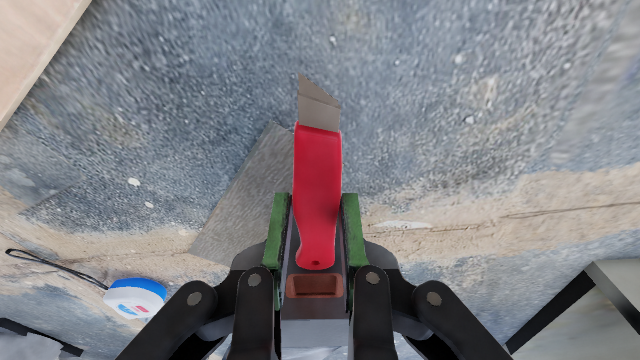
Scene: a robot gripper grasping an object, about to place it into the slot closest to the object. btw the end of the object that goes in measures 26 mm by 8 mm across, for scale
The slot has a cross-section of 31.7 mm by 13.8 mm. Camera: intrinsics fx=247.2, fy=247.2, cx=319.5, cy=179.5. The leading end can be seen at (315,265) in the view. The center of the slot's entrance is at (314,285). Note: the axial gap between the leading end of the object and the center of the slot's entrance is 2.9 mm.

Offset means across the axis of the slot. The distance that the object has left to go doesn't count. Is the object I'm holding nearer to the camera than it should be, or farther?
It's farther than it should be.
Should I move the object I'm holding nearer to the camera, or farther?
I should move it nearer.
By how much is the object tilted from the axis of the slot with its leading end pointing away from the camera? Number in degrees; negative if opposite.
9
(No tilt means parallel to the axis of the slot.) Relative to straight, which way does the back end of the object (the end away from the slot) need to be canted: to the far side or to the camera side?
Far side
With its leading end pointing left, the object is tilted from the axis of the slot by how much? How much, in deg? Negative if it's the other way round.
1
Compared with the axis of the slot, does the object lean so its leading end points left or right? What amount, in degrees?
left, 1 degree
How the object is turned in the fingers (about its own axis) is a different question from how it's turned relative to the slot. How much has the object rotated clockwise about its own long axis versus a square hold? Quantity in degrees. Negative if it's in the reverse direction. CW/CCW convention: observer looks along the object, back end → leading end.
0
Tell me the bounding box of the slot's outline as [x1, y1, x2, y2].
[290, 275, 338, 295]
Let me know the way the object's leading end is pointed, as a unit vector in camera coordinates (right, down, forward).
[-0.01, 0.65, 0.76]
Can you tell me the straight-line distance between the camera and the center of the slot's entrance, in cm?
18.2 cm
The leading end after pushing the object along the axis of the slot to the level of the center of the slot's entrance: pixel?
(315,267)
